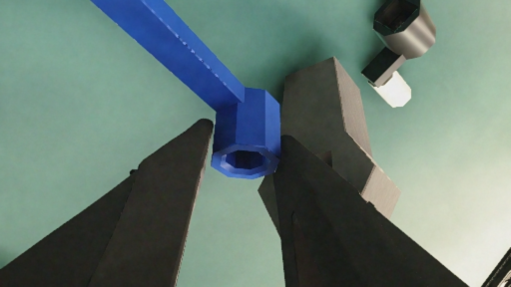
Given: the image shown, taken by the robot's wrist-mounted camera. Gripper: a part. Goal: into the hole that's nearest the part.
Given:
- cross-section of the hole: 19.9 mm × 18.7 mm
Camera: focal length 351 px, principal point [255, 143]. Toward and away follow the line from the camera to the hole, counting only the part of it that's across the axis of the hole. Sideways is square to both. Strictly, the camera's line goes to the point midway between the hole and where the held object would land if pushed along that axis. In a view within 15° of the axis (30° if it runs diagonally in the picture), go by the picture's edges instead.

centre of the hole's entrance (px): [309, 179]
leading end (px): [264, 148]
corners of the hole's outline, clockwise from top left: [289, 160], [331, 150], [333, 200], [288, 208]
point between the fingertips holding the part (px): [244, 135]
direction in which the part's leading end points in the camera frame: [0.58, 0.46, 0.68]
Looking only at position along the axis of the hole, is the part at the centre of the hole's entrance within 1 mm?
no
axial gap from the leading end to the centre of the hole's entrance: 35.0 mm
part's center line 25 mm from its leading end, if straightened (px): [206, 107]
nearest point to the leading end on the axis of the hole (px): [254, 140]
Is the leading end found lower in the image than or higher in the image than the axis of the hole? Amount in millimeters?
0.3 mm lower
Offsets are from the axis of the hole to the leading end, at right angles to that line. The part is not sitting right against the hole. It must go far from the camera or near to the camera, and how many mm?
Far from the camera, by 5.3 mm.
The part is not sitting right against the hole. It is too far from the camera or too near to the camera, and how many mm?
Too near to the camera, by 5.3 mm.
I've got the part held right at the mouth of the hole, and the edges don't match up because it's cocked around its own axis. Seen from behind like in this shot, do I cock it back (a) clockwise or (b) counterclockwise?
a
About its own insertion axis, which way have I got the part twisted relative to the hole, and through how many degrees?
Counterclockwise, through 5 degrees.
